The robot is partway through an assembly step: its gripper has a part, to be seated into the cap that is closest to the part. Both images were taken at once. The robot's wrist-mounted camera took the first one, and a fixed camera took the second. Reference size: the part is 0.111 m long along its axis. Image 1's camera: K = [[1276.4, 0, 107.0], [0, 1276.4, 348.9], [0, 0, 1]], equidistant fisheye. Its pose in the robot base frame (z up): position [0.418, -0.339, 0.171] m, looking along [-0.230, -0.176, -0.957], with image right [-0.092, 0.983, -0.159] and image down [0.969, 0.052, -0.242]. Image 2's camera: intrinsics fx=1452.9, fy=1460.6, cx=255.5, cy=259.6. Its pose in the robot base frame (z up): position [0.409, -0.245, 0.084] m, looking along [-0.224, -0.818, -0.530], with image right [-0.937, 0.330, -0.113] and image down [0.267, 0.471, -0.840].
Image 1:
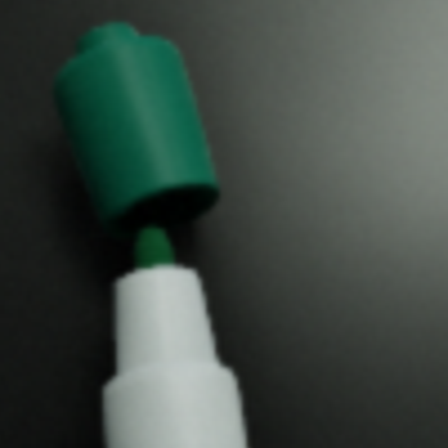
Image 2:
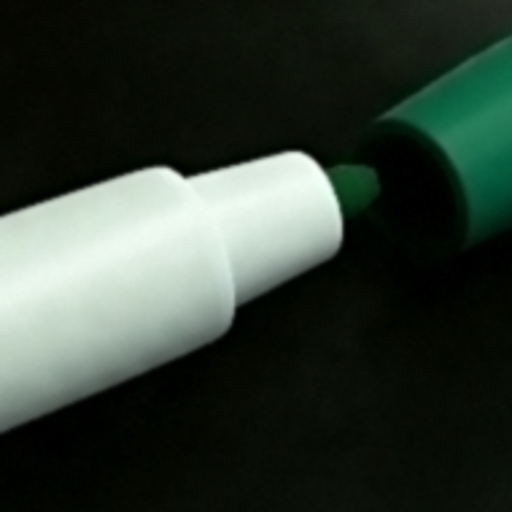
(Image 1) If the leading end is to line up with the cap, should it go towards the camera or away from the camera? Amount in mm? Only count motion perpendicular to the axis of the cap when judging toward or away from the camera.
away, 2 mm

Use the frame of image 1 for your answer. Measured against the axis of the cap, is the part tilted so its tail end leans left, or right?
left

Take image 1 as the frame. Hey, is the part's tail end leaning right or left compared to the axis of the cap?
left

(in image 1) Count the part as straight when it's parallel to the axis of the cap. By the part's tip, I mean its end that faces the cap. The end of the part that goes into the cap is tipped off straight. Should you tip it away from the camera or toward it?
toward

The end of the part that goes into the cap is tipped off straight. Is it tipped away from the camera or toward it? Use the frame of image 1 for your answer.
away
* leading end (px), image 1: [150, 230]
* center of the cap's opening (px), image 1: [162, 213]
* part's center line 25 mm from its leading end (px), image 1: [172, 412]
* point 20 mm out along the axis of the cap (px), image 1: [204, 350]
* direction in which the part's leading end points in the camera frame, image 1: [-0.10, -0.95, 0.28]
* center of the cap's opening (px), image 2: [407, 192]
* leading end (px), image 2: [372, 181]
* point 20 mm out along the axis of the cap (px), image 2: [255, 279]
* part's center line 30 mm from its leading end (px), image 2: [103, 284]
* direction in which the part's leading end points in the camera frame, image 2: [0.86, -0.34, 0.39]
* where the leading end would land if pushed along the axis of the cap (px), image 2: [390, 170]
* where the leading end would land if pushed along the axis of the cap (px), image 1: [145, 213]

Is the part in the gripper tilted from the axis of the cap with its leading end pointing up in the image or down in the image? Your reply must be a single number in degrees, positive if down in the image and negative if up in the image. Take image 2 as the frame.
+7

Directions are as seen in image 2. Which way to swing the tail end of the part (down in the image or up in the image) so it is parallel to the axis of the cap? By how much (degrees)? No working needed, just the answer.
down, 7°
